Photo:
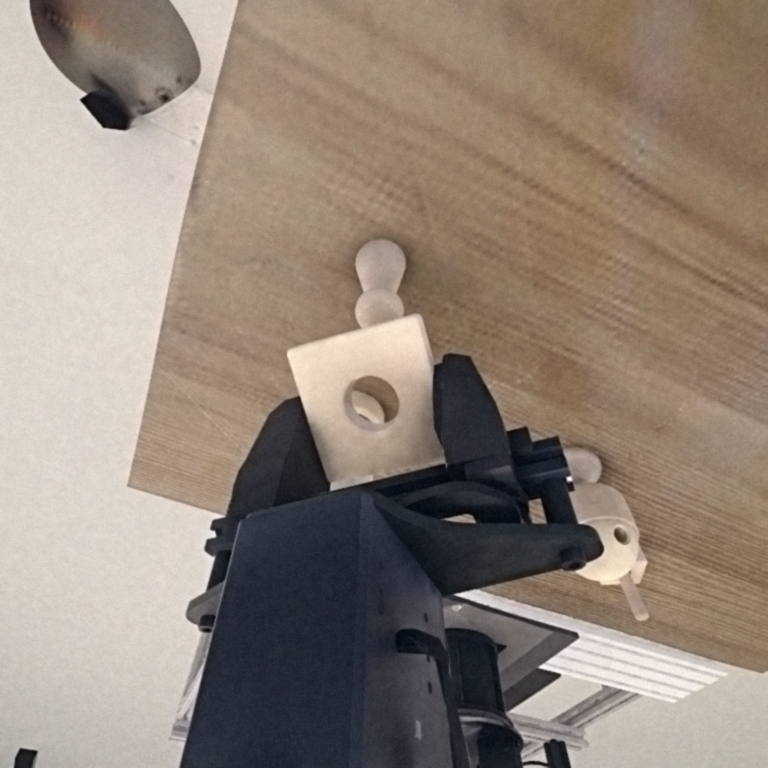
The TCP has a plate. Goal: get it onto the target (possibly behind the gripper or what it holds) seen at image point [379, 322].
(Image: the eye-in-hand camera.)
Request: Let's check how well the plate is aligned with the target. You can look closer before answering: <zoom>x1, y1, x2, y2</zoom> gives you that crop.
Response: <zoom>230, 260, 470, 500</zoom>
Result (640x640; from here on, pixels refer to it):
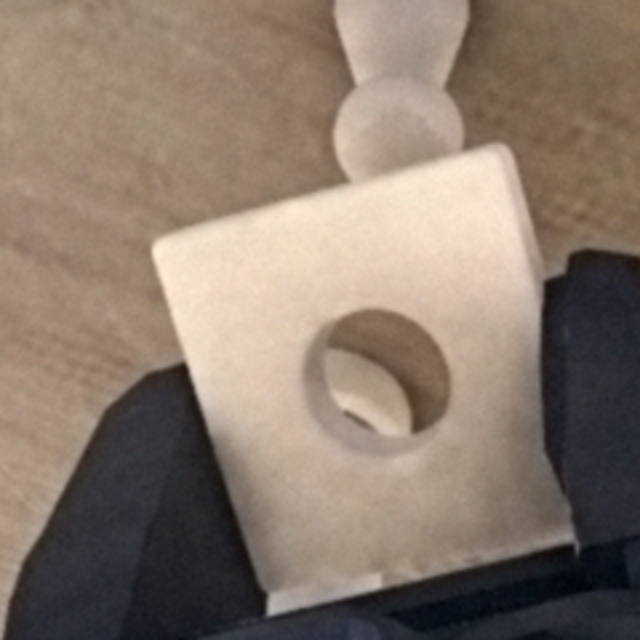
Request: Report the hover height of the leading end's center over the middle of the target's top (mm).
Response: 44 mm
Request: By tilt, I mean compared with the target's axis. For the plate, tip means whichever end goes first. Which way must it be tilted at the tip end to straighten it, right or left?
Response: left
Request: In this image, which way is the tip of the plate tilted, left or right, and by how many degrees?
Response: Right, 13 degrees
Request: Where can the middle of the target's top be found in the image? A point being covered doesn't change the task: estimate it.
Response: (397, 167)
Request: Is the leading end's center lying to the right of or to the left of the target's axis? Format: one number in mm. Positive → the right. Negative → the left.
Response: 0
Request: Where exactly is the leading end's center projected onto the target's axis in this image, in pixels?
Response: (393, 342)
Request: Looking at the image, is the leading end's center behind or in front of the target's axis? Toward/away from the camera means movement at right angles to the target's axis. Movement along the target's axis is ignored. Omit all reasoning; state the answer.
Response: Behind
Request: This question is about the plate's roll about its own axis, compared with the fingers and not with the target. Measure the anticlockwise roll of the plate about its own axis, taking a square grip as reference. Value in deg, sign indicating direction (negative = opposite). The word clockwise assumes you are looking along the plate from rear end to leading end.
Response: -2
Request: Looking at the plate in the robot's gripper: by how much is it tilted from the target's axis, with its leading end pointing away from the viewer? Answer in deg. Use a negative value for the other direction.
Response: 24
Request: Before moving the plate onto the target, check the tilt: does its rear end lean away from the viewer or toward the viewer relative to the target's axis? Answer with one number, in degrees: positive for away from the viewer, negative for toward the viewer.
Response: -24
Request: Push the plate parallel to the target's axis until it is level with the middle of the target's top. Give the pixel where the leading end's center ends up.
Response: (396, 187)
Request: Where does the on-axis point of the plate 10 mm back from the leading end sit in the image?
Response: (371, 384)
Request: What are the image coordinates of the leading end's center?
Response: (391, 364)
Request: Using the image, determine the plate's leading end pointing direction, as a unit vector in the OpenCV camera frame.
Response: [0.21, -0.20, 0.96]
